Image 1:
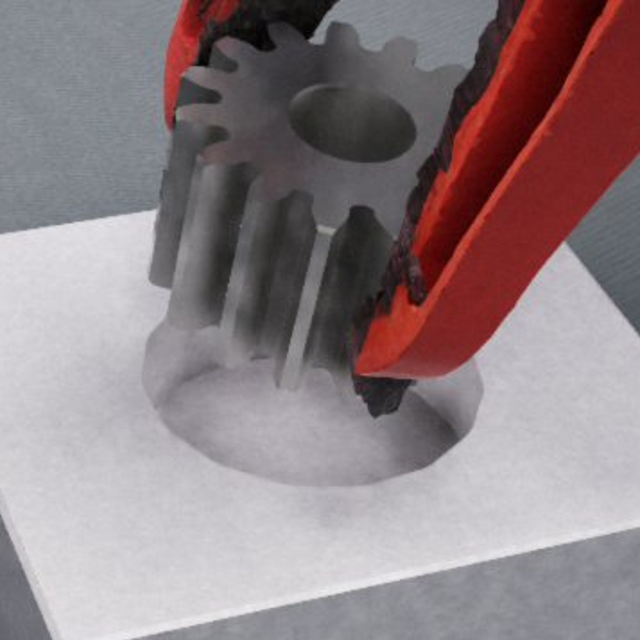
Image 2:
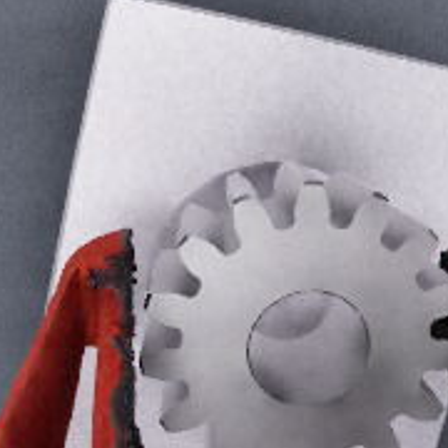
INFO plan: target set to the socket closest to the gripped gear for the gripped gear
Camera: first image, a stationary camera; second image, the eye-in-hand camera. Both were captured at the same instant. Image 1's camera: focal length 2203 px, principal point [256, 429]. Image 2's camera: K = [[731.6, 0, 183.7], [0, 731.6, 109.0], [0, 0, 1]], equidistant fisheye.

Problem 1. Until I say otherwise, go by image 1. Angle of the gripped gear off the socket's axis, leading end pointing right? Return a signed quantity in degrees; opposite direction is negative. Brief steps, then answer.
Leading end at [312, 283]
20 mm back along its center line: [343, 159]
If it were straight, that would be at [325, 151]
The difference has a component of 18.1 px right
At about 8.3 px/mm, that's 18.1 / 8.3 = 2.2 mm
Its rear end leans asin(2.2 / 20) = 6° that way, so its leading end points left
Answer: -6
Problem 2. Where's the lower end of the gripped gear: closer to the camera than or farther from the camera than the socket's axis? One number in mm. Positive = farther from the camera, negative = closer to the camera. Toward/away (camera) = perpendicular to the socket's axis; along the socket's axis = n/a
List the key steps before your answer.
Image 1: leading end at [312, 283], socket at [312, 373]
Image 2: leading end at [286, 294], socket at [271, 287]
Let g be the gap along the axis, d the offset away from image 1's camera, and s the offset to the right in image 1
s ≈ -1.2 mm
In image 1 it looks 11.3 mm out along the axis: 0.78 g + 0.63 d = 11.3
In image 2 it looks 2.5 mm out along the axis: 0.29 g + 0.94 d + 0.15 s = 2.5
Solving: g = 16.2 mm, d = -2.2 mm
Answer: -2.2
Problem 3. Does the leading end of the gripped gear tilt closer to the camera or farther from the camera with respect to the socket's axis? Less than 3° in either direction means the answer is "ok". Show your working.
If it were straight, the gripped gear would be seen about 54° from end-on
It's seen about 50° from end-on
Its rear end leans 54 - 50 = 4° closer to the camera, so its leading end points farther from the camera
Answer: farther
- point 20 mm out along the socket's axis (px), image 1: [325, 250]
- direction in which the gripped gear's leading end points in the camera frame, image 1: [-0.17, 0.71, 0.69]
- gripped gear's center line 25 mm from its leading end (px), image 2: [308, 347]
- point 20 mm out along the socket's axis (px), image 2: [297, 313]
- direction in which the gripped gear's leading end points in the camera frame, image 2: [0.02, -0.02, 1.00]
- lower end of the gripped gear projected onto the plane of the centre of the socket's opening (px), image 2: [266, 275]
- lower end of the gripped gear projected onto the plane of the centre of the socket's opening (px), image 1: [302, 382]
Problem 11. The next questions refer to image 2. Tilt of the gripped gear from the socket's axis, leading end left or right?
right
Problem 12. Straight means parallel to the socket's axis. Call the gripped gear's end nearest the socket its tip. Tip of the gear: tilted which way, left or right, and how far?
6° to the right
